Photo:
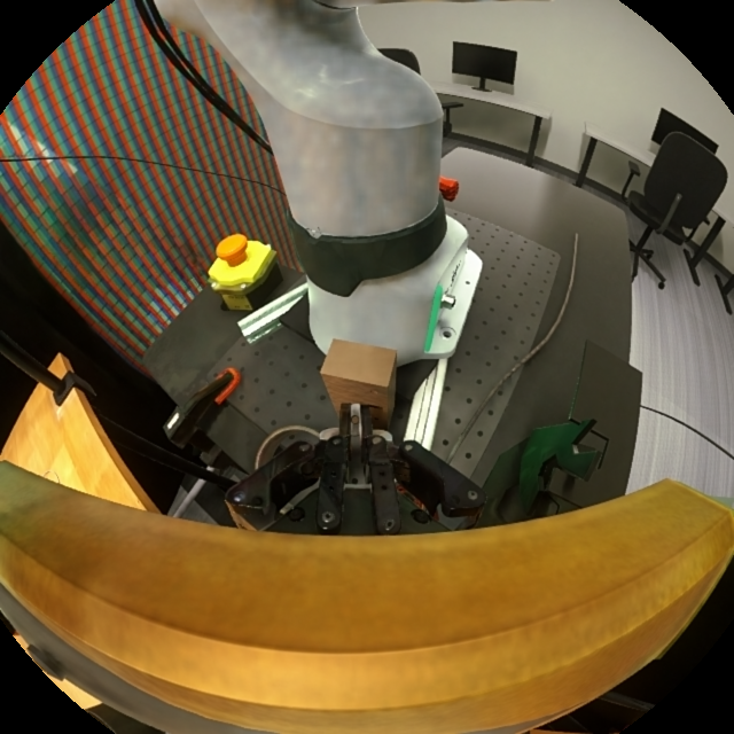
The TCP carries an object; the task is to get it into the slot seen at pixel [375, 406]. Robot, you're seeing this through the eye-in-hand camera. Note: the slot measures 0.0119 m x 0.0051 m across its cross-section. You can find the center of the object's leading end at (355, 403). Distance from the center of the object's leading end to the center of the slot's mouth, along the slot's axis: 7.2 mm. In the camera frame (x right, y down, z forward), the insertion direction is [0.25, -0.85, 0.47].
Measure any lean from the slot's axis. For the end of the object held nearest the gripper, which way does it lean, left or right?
right

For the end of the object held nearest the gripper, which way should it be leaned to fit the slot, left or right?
left

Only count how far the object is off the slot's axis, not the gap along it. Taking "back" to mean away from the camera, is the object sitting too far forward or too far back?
too far forward

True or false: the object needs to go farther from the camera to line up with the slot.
True

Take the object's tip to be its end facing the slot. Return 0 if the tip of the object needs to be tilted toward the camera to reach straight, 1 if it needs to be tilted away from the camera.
1

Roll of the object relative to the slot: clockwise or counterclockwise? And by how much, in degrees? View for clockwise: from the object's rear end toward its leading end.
Unclear from this view: probably between 20.0° clockwise and 19.0° counterclockwise. A closer look or another angle would help.

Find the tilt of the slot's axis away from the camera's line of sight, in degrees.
68.8

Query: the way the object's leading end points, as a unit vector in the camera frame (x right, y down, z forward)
[0.03, -0.98, 0.22]

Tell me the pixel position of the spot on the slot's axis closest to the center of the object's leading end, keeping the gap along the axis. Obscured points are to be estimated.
(373, 415)

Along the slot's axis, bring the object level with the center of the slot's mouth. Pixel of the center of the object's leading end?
(358, 394)

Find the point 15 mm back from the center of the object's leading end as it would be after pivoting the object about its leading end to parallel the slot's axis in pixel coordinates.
(350, 422)
